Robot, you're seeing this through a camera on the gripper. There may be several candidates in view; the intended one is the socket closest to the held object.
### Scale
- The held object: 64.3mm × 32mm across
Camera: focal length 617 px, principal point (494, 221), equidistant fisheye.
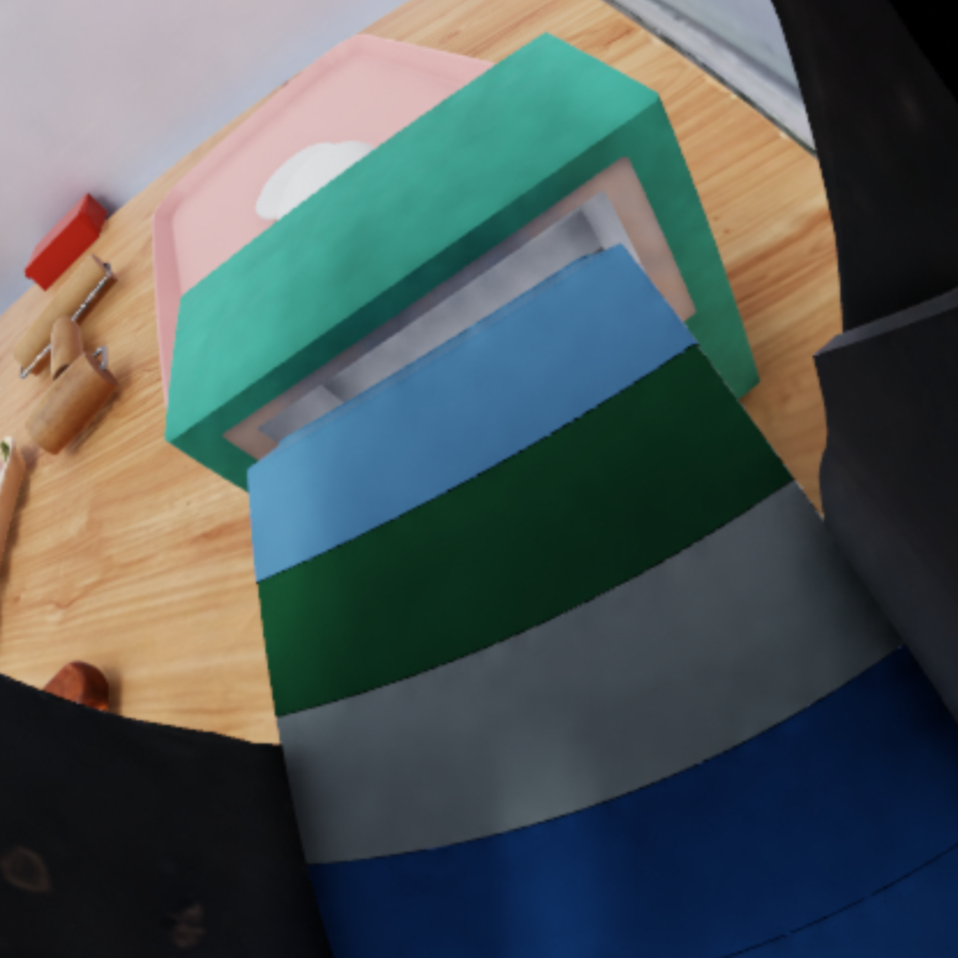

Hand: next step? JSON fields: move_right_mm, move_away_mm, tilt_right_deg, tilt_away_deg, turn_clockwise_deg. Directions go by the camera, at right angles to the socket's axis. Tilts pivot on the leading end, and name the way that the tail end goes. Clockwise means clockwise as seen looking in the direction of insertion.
{"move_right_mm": 3.1, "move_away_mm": 3.5, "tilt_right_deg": 3, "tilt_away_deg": -4, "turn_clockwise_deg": 0}
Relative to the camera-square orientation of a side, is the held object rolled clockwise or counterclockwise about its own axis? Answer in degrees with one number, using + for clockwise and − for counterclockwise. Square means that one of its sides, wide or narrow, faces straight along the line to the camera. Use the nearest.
-18
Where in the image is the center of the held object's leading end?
(465, 396)
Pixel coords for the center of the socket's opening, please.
(476, 376)
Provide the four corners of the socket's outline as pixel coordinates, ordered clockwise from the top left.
(256, 428), (603, 188), (669, 320), (381, 510)
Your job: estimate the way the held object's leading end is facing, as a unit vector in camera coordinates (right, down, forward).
[-0.30, -0.54, 0.79]
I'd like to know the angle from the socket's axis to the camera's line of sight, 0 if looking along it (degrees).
47°
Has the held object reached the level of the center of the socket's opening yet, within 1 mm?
No
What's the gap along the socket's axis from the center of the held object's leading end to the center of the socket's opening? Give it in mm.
6.3 mm
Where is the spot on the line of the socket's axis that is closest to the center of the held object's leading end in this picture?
(488, 402)
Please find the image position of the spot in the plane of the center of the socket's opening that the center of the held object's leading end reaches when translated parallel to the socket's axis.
(454, 371)
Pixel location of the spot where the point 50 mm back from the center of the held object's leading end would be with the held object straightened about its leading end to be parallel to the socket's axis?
(602, 688)
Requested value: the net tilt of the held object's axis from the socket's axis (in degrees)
5°
